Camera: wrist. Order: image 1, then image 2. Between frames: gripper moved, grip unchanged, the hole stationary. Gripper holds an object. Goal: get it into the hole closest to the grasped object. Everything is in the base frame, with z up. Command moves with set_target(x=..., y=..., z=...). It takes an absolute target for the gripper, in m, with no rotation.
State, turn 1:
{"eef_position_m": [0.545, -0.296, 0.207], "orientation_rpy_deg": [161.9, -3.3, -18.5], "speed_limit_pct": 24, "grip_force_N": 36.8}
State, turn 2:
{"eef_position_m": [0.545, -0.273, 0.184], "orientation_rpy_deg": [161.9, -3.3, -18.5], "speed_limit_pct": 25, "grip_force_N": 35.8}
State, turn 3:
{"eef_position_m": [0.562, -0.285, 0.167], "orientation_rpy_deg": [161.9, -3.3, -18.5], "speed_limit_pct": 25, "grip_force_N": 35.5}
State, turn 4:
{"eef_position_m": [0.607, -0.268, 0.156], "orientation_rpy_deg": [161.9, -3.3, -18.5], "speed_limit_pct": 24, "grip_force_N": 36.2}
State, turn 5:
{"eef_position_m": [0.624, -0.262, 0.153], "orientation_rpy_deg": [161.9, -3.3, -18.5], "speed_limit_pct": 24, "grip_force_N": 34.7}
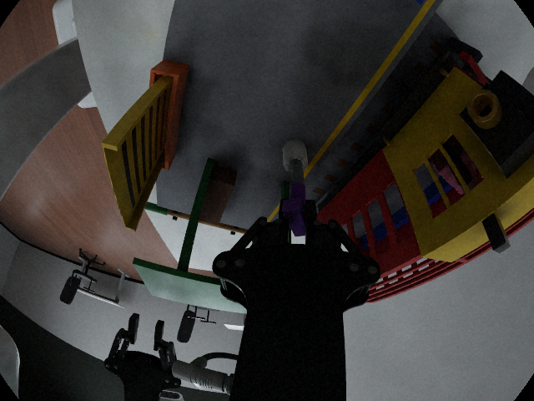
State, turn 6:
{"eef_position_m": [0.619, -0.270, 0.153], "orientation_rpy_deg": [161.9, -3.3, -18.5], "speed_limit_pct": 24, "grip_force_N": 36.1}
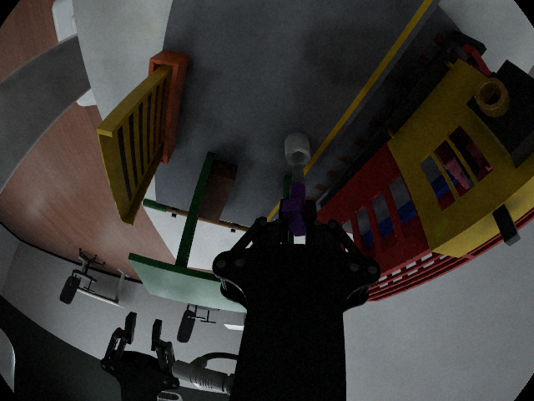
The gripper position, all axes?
[0.619, -0.270, 0.153]
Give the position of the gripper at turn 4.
[0.607, -0.268, 0.156]
